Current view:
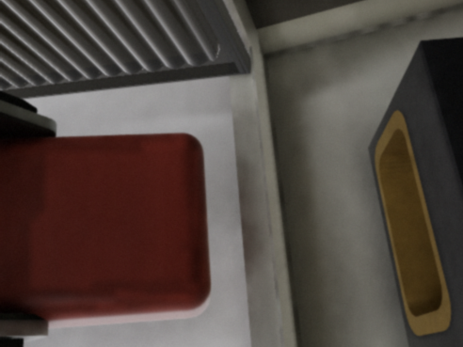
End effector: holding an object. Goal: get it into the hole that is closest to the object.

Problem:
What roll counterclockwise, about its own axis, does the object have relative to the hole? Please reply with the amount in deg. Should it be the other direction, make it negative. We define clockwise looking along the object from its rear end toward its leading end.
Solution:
0
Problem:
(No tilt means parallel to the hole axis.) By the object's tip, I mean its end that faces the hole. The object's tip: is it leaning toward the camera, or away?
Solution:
away
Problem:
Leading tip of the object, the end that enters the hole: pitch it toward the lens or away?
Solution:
Toward the lens
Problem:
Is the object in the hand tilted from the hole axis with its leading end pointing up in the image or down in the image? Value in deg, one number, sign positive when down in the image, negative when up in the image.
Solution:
1
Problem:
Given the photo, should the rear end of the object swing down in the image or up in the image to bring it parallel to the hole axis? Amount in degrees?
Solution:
1 deg down
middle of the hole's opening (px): [405, 221]
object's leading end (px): [207, 223]
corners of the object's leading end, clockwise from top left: [203, 136], [212, 296], [211, 308], [203, 168]
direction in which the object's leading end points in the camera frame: [0.99, -0.05, 0.10]
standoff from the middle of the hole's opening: 74 mm
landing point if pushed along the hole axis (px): [405, 207]
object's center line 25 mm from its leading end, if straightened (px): [140, 228]
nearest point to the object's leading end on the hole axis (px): [208, 237]
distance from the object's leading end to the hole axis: 5 mm
